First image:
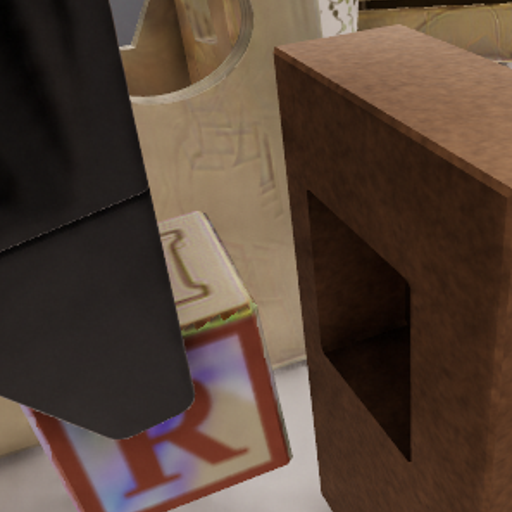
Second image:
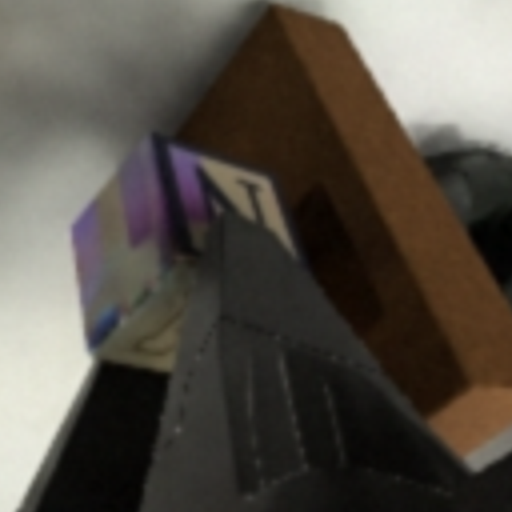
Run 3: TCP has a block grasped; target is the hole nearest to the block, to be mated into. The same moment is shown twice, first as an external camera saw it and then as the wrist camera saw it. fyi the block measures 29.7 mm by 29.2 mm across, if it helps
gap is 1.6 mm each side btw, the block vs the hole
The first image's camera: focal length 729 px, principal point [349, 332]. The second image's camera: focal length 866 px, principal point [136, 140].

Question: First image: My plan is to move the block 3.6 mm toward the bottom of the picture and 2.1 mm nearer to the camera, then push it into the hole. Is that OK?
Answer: No. Swing the block's rear end 6° nearer to the camera, pivoting on its leading end. Then make that move, and slide it straight in.
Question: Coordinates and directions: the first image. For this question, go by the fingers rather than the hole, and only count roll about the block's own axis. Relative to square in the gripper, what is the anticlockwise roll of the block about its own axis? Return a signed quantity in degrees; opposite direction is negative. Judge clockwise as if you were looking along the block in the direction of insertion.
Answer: 0
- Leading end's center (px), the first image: [249, 332]
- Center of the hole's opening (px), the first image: [357, 323]
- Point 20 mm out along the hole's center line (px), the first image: [235, 363]
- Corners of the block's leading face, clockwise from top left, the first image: [204, 206], [258, 304], [296, 465], [243, 352]
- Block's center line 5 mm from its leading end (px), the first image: [217, 343]
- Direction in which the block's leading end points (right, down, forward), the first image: [0.92, -0.32, 0.23]
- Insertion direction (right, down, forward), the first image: [0.90, -0.30, 0.33]
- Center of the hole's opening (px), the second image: [301, 290]
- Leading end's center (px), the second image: [251, 277]
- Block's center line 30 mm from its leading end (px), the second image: [117, 241]
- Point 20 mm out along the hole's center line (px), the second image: [221, 280]
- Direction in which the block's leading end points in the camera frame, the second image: [0.84, 0.28, 0.47]
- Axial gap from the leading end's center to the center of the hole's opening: 16.2 mm
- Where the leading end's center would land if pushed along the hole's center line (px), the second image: [315, 286]
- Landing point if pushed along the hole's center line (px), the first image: [346, 302]
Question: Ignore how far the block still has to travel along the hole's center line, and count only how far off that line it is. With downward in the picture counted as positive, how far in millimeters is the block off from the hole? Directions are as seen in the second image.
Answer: -1.2 mm
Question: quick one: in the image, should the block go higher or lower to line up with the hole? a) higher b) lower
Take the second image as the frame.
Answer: b
